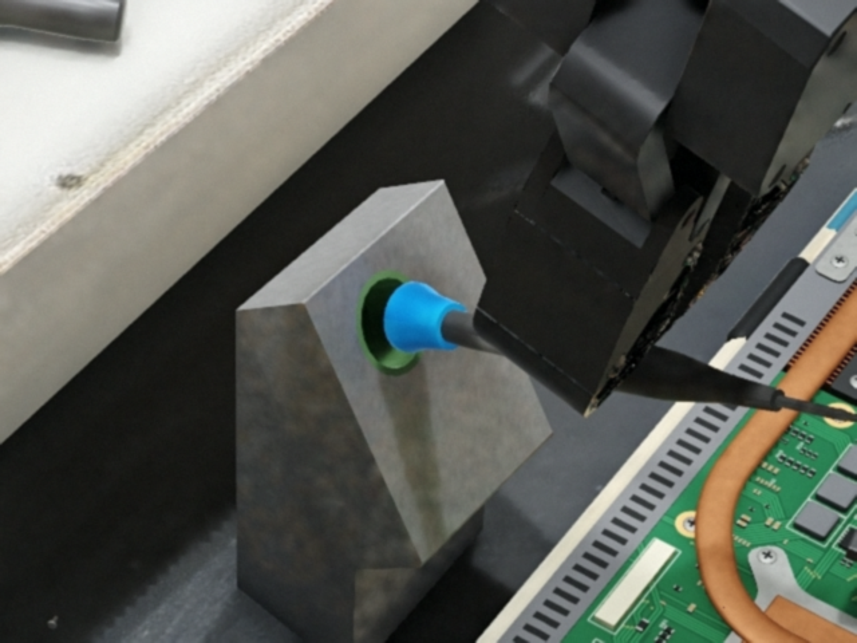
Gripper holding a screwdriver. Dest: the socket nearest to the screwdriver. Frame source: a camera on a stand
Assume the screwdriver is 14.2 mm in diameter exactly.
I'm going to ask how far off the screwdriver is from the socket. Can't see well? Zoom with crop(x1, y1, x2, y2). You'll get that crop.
crop(300, 200, 530, 430)
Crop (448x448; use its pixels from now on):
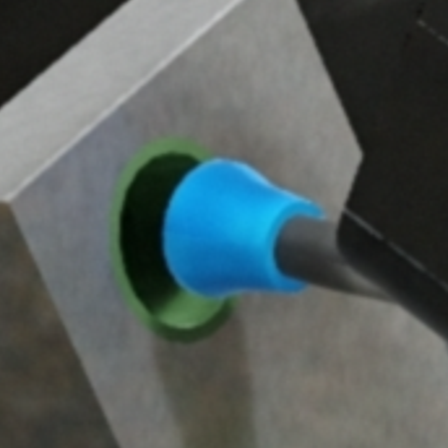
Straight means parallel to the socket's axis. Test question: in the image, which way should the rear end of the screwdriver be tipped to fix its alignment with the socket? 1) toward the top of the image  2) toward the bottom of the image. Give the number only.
1
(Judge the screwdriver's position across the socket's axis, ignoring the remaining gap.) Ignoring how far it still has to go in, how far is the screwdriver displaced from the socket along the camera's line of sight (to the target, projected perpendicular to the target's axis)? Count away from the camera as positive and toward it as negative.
-1 mm
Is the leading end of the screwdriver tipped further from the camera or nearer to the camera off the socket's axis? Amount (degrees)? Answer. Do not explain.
Further, 3.9 degrees
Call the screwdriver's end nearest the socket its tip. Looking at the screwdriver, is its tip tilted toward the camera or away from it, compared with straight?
away
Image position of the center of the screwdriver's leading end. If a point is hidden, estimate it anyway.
(205, 225)
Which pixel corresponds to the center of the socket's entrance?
(179, 239)
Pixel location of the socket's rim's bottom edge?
(188, 328)
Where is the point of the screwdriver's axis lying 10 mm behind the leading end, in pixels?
(273, 241)
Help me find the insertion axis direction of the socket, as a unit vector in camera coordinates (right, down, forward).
[-0.75, 0.08, 0.66]
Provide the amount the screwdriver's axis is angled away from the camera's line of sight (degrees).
45.8 degrees
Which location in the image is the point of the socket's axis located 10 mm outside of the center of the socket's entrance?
(250, 232)
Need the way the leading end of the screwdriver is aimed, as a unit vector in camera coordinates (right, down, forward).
[-0.70, -0.16, 0.69]
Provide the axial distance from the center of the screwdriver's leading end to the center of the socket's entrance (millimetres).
5 mm
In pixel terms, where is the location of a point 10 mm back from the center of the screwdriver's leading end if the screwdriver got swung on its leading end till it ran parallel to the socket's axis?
(277, 218)
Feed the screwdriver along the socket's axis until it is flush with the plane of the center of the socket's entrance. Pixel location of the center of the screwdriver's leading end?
(171, 229)
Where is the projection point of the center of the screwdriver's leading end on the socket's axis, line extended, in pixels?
(213, 236)
